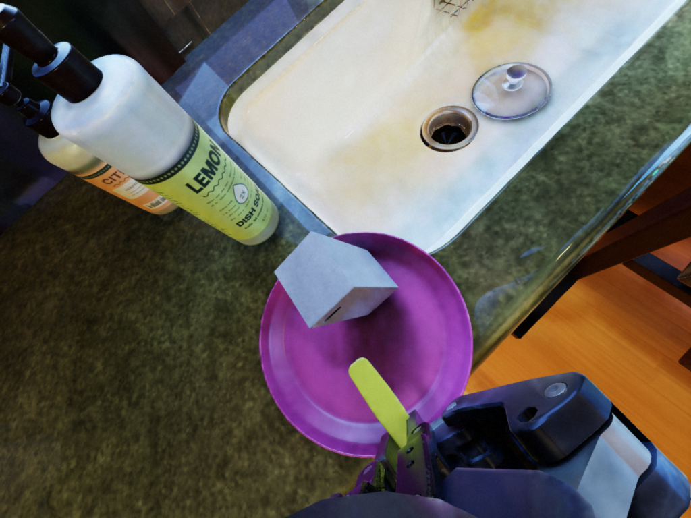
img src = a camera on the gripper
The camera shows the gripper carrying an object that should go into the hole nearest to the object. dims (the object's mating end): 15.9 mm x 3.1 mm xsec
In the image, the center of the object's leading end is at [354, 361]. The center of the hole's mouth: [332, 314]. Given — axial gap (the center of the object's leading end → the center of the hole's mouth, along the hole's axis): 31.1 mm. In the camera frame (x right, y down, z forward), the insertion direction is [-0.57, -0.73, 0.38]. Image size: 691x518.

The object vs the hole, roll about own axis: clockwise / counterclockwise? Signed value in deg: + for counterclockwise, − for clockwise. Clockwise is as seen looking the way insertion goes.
-21

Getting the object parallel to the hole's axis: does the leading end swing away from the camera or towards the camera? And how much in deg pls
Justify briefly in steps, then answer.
If it were straight, the object would be seen about 86° from end-on
It's seen about 90° from end-on
Its tail end leans 90 - 86 = 4° away from the camera, so its leading end points towards the camera
Answer: 4 degrees away
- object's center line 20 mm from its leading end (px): [375, 391]
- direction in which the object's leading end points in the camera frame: [-0.59, -0.74, 0.31]
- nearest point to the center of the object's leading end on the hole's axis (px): [360, 356]
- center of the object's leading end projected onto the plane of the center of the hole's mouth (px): [326, 319]
